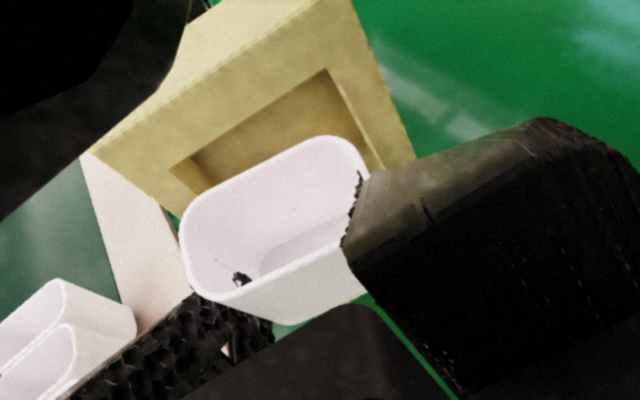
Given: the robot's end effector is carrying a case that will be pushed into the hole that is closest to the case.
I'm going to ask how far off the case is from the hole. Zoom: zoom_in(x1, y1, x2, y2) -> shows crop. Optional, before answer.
zoom_in(150, 30, 510, 390)
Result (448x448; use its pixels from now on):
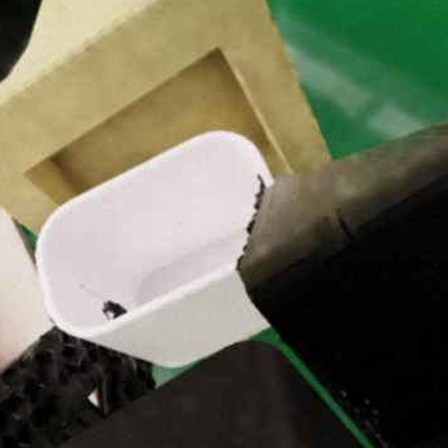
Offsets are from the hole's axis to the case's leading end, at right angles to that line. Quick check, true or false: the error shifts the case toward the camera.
False
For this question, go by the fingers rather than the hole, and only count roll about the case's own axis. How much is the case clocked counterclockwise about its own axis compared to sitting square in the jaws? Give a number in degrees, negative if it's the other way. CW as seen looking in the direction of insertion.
-9
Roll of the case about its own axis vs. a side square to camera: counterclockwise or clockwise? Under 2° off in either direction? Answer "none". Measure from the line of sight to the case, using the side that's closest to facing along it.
counterclockwise
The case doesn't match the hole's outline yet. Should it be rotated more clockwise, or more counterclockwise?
It should be rotated more counterclockwise.
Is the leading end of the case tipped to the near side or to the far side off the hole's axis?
near side
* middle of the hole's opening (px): (173, 174)
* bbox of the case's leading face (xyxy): [45, 123, 265, 273]
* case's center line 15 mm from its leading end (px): (193, 271)
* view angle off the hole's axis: 44°
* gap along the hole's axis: 7 mm
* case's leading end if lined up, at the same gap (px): (182, 195)
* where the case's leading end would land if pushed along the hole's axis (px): (162, 190)
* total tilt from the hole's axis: 13°
